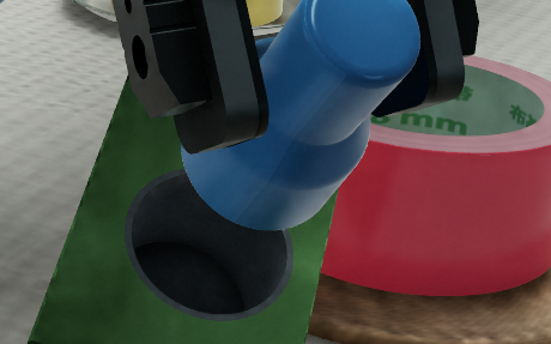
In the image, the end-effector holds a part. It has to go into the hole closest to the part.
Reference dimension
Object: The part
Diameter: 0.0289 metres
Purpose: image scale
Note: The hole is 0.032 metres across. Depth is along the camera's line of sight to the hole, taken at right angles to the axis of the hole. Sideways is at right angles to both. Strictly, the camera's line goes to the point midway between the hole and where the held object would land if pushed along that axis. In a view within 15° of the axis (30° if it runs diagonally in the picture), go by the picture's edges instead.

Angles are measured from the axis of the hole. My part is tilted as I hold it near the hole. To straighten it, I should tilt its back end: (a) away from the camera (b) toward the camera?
a

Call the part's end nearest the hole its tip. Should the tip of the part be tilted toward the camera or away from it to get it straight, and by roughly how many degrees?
Toward the camera, 9°

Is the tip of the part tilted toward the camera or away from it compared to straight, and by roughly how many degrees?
Away from the camera, 9°

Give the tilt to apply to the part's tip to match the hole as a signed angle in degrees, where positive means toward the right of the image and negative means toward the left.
+5°

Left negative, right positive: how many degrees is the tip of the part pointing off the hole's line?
-5°

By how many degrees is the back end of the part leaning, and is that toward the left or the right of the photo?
5°, toward the right.
